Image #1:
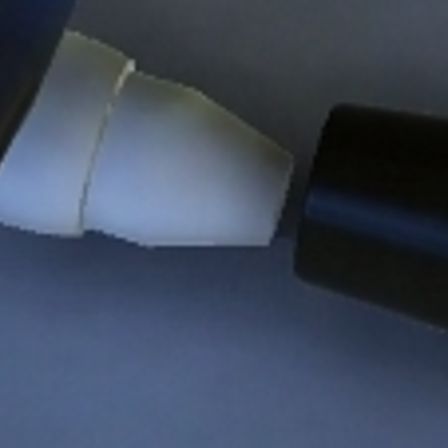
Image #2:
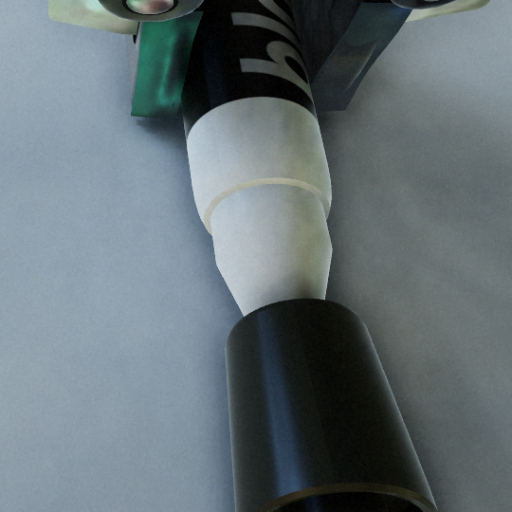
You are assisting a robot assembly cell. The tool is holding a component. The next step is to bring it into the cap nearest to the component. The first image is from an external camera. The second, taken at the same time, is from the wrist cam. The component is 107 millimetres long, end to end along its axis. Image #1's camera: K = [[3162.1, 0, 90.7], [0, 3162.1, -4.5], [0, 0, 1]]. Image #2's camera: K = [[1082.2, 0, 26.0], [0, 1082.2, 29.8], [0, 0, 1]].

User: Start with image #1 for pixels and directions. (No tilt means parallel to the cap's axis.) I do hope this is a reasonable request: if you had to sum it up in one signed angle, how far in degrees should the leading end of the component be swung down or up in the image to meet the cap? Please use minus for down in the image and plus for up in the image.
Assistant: +3°
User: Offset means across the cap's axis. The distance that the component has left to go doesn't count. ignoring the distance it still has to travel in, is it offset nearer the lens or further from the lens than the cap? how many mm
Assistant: further from the lens, 1.9 mm
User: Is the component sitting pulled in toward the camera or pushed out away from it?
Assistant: Pushed out away from the camera, 1.9 mm.
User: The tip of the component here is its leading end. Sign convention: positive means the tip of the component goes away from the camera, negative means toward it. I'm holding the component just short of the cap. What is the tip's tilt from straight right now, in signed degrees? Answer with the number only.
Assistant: 3
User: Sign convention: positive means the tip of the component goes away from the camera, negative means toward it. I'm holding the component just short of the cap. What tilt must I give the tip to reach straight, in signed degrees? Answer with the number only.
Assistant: -3
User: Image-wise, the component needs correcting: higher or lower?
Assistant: Higher
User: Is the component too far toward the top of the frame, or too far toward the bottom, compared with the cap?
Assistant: Too far toward the bottom
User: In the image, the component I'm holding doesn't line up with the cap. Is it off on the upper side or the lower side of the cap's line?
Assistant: lower
